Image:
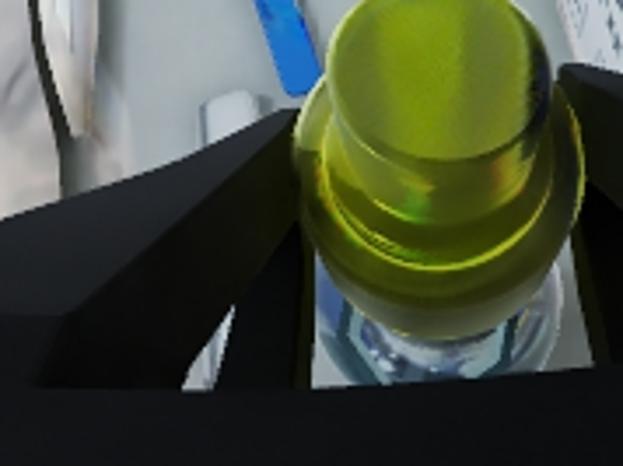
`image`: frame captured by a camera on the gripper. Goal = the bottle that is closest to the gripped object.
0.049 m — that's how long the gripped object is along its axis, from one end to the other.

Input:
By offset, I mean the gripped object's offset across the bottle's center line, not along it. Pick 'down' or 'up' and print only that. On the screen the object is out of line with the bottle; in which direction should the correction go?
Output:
down
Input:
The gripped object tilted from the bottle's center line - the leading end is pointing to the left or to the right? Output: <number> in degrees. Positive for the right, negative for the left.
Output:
0
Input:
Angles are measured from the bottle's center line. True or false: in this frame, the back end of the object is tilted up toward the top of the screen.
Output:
True
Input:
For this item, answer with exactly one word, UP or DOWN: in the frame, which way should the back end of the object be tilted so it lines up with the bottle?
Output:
DOWN
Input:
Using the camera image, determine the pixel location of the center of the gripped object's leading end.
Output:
(436, 217)
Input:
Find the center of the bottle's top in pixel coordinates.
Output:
(429, 318)
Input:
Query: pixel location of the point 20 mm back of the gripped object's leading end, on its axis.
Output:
(437, 172)
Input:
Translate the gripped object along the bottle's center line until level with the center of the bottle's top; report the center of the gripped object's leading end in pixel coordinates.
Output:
(435, 231)
